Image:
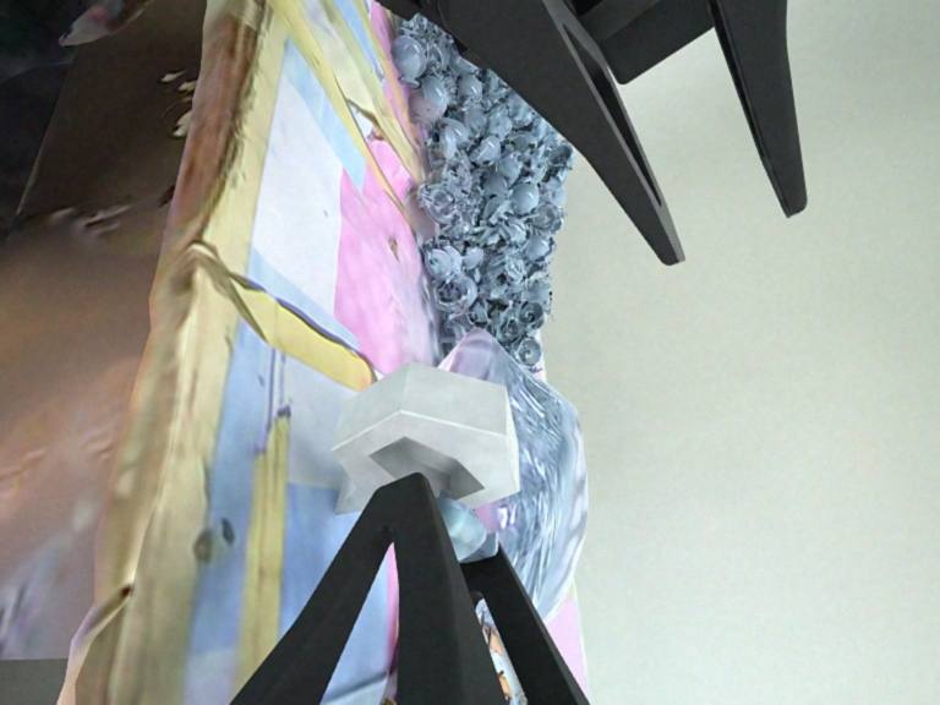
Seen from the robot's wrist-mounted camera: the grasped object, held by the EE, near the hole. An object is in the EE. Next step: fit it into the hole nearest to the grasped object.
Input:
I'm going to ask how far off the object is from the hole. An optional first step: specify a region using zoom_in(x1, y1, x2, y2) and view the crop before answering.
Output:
zoom_in(300, 310, 580, 590)
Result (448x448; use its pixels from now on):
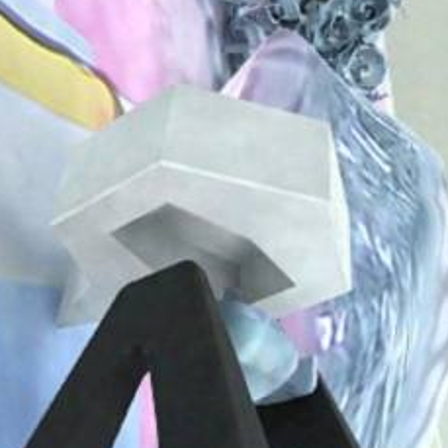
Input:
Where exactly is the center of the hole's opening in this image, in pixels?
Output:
[205, 260]
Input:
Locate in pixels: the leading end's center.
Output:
[231, 292]
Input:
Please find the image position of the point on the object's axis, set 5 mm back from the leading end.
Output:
[228, 318]
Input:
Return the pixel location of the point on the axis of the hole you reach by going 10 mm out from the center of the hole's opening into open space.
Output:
[199, 310]
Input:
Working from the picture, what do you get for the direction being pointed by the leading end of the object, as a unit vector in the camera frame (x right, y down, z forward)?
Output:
[0.08, -0.67, 0.74]
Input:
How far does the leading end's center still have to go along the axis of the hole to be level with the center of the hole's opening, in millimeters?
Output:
7.3 mm
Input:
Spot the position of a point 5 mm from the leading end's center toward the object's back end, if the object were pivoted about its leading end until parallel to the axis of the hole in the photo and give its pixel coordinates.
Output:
[229, 318]
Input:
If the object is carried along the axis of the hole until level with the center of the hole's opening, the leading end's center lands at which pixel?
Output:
[234, 256]
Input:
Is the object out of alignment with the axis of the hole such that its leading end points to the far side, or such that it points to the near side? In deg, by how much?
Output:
far side, 2°
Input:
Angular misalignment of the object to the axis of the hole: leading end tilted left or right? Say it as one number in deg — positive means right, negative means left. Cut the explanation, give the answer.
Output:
2
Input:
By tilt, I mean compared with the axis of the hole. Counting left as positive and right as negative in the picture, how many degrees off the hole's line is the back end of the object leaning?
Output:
2°
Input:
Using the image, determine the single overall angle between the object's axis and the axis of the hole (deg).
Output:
3°
